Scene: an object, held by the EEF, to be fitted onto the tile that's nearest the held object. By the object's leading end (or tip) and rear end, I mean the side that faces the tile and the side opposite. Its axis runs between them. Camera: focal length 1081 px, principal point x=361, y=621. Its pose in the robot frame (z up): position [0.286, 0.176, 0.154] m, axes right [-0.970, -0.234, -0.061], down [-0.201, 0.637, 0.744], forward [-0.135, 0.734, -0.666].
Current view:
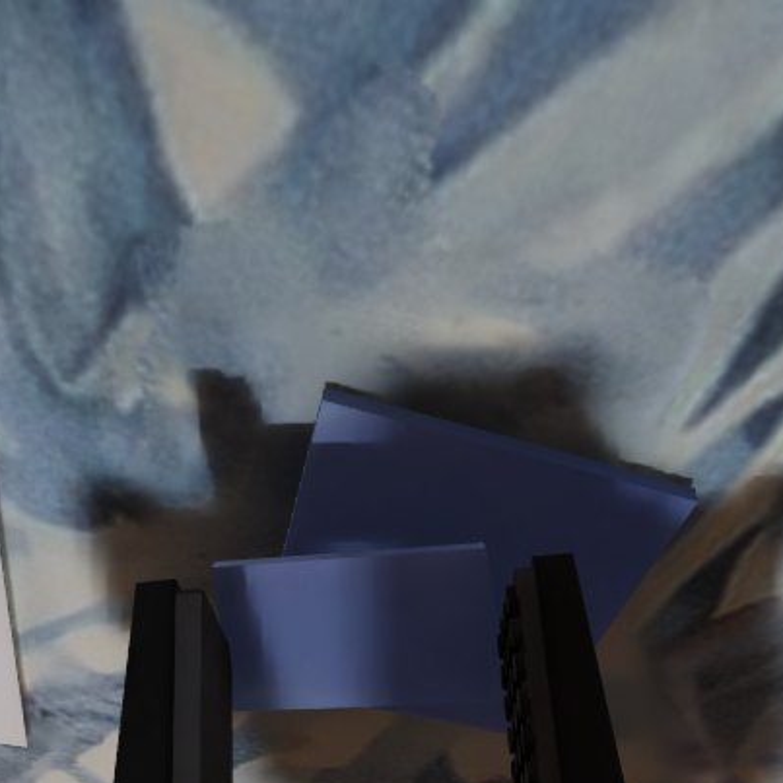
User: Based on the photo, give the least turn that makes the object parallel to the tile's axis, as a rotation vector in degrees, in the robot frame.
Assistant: [-31, -5, 0]
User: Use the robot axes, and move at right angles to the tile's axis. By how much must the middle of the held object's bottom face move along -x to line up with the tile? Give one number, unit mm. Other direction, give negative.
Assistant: 16
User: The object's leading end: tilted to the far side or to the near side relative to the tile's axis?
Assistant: far side
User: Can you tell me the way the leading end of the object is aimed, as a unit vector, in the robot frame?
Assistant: [-0.08, 0.51, -0.86]
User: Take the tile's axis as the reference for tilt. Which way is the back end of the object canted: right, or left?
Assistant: It's canted right.
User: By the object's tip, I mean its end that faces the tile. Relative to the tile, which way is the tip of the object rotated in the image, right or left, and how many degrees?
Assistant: Left, 2.5 degrees
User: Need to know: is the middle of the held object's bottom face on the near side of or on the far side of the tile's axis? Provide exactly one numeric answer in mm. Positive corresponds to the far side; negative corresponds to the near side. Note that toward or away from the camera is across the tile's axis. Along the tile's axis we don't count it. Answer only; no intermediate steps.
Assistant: -20
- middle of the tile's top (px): x=450, y=598
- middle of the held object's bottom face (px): x=364, y=628
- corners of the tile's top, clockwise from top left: x=321, y=400, x=704, y=490, x=542, y=742, x=246, y=684
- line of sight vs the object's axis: 17.7°
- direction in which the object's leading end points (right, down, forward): [0.01, -0.30, 0.95]
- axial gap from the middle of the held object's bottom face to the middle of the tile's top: 25 mm
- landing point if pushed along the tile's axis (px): x=375, y=498
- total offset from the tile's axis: 24 mm
